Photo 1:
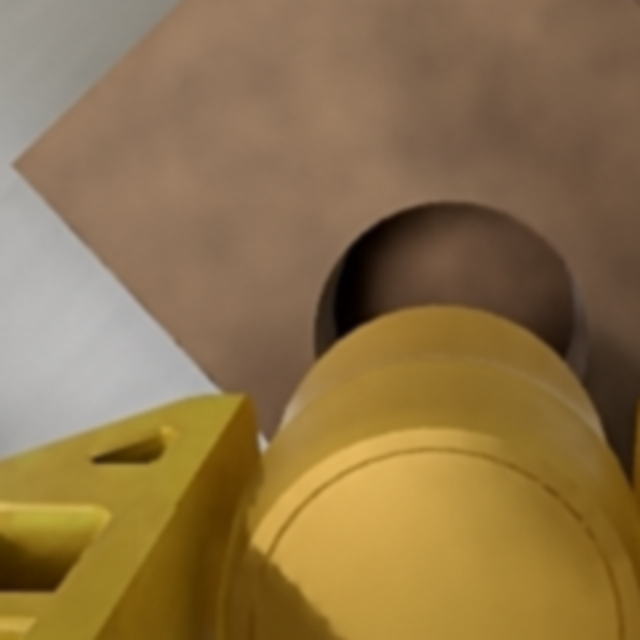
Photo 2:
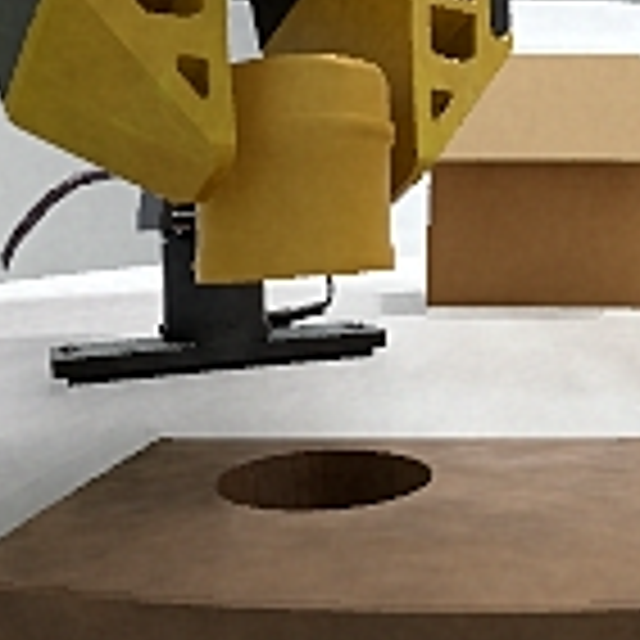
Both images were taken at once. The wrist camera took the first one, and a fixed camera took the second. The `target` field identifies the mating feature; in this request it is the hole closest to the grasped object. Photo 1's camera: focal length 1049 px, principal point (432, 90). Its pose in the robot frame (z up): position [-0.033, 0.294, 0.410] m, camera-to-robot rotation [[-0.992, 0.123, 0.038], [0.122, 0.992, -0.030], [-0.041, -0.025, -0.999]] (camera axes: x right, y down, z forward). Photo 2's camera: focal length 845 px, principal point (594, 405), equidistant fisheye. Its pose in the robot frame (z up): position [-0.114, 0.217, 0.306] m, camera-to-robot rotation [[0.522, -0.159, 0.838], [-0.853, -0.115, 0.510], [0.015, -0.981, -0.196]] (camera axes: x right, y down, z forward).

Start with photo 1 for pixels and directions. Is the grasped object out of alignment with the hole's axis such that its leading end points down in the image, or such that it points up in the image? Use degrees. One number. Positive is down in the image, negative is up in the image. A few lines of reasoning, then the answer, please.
Leading end at (441, 468)
30 mm back along its center line: (436, 610)
If it were straight, that would be at (427, 603)
The difference has a component of 7.3 px down in the image
At about 13.56 px/mm, that's 7.3 / 13.56 = 0.5 mm
Its rear end leans asin(0.5 / 30) = 1° that way, so its leading end points up in the image
So: -1
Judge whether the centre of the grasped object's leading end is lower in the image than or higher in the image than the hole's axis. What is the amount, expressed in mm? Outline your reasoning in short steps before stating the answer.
Leading end at (441, 468), hole at (450, 339)
Gap along the axis ≈ 33.5 mm
Pushed straight in, it lands at (449, 385)
Its miss has a component of 46.3 px down in the image
Scale that way ≈ 7.44 px/mm
Offset = 46.3 / 7.44 = 6.2 mm
So: 6.2 mm lower
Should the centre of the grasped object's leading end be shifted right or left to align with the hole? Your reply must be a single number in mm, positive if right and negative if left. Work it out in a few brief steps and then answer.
Leading end at (441, 468), hole at (450, 339)
Gap along the axis ≈ 33.5 mm
Pushed straight in, it lands at (449, 385)
Its miss has a component of 1.4 px left
Scale that way ≈ 7.4 px/mm
Offset = 1.4 / 7.4 = 0.2 mm
So: 0.2
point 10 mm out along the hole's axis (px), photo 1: (448, 355)
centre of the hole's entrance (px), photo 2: (322, 476)
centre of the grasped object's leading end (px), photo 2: (295, 274)
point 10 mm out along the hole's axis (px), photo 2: (319, 418)
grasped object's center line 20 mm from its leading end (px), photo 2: (292, 155)
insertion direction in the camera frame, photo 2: [-0.02, 0.98, 0.20]
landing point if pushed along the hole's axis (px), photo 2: (304, 469)
